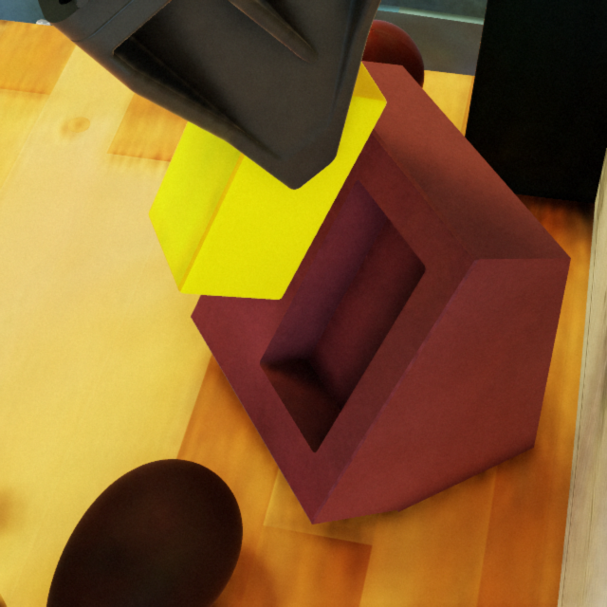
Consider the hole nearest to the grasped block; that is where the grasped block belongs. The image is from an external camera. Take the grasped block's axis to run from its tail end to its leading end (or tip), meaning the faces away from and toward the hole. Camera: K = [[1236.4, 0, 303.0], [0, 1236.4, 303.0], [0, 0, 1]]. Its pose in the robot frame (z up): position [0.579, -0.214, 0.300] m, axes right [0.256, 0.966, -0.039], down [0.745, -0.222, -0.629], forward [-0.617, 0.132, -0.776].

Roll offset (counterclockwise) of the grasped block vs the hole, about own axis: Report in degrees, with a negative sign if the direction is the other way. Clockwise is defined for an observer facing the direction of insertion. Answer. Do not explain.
-1

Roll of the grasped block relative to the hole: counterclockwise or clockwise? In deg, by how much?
clockwise, 1°

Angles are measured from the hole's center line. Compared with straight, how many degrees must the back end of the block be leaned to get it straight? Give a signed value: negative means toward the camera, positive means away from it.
-6°

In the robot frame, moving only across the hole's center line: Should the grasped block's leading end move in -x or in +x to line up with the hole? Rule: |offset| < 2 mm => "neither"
+x

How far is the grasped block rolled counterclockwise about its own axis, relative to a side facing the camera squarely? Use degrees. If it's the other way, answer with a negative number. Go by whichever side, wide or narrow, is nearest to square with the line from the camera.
-35

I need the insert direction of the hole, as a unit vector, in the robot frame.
[-0.19, 0.86, -0.48]

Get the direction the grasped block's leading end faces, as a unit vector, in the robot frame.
[-0.06, 0.88, -0.47]

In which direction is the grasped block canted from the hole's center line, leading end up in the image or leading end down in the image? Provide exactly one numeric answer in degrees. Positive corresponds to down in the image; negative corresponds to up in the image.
5

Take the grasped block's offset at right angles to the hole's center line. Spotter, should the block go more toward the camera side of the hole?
No

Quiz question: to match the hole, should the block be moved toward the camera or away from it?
Away from it

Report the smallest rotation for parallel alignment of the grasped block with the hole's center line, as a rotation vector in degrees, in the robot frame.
[-1, 3, 6]

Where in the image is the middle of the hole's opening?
(335, 320)

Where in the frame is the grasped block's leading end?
(311, 168)

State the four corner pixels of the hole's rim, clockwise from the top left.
(357, 177), (427, 268), (314, 454), (258, 363)

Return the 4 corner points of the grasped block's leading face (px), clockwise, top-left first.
(341, 27), (390, 102), (282, 301), (245, 223)

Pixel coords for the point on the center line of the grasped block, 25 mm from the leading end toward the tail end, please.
(217, 156)

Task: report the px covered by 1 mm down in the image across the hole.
4.0

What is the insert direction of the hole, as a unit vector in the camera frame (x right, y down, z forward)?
[0.80, -0.03, 0.60]

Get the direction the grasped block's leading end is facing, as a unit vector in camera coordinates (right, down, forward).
[0.85, 0.05, 0.52]

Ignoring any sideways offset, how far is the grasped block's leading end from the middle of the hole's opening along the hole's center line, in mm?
14.0 mm

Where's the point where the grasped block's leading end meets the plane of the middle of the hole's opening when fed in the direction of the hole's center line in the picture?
(357, 170)

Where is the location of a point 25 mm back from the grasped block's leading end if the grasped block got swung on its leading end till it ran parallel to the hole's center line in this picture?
(222, 164)
